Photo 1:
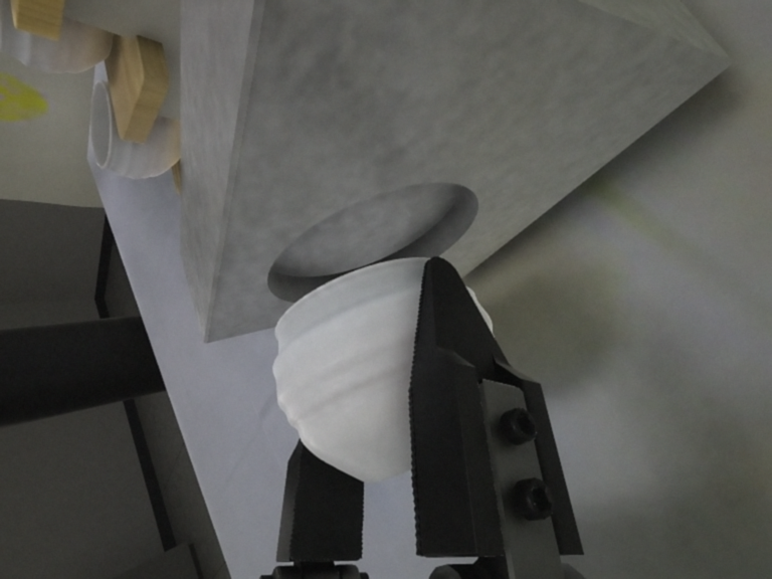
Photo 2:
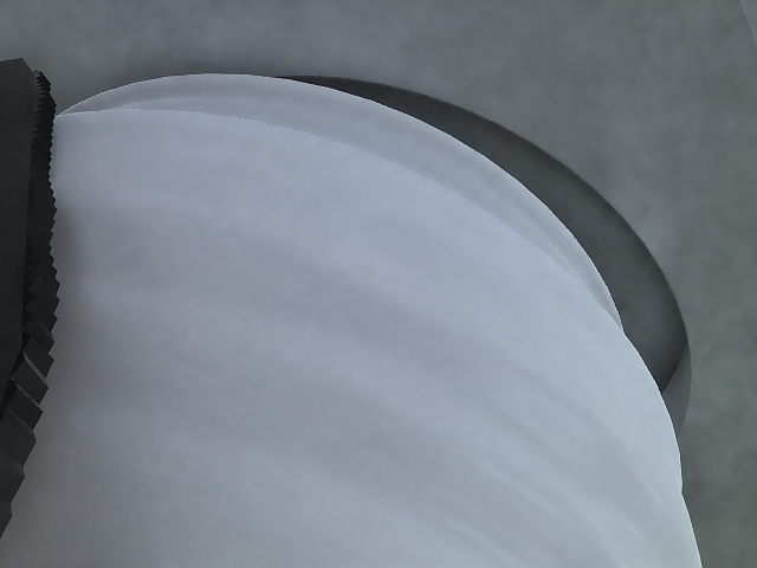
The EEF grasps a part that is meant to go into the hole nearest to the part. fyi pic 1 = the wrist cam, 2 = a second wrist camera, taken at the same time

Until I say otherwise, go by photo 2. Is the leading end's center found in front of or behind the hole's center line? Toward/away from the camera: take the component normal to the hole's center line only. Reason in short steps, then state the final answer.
Photo 2: leading end at (296, 359), hole at (361, 361)
Photo 1: leading end at (365, 305), hole at (377, 254)
Let g be the gap along the axis, d the offset away from photo 2's camera, and s the offset to the right in photo 2
s ≈ -5.6 mm
In photo 2 it looks 2.0 mm out along the axis: 0.76 g + 0.65 d + 0.03 s = 2.0
In photo 1 it looks -9.3 mm across the axis (right is positive): 1.0 d - 0.07 s = -9.3
Solving: g = 11.1 mm, d = -9.7 mm
Final answer: in front
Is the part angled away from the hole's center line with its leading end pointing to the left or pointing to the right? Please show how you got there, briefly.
Leading end at (296, 359)
10 mm back along its center line: (259, 456)
If it were straight, that would be at (250, 452)
The difference has a component of 10.5 px to the right
At about 13.23 px/mm, that's 10.5 / 13.23 = 0.8 mm
Its rear end leans asin(0.8 / 10) = 5° that way, so its leading end points to the left
Final answer: left
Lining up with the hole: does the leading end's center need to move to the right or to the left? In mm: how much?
5.6 mm right
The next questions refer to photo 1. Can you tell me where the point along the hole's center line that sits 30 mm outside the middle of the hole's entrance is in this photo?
(418, 350)
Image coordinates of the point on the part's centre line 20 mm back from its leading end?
(389, 368)
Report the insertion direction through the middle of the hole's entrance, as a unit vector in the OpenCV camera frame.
[-0.38, -0.88, 0.28]
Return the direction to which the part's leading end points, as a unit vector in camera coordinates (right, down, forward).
[-0.36, -0.86, 0.36]
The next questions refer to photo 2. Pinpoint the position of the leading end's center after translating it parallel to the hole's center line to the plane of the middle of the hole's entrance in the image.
(337, 276)
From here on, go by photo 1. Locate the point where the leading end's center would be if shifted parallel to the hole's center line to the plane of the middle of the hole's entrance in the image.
(352, 273)
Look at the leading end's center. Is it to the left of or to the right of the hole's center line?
left
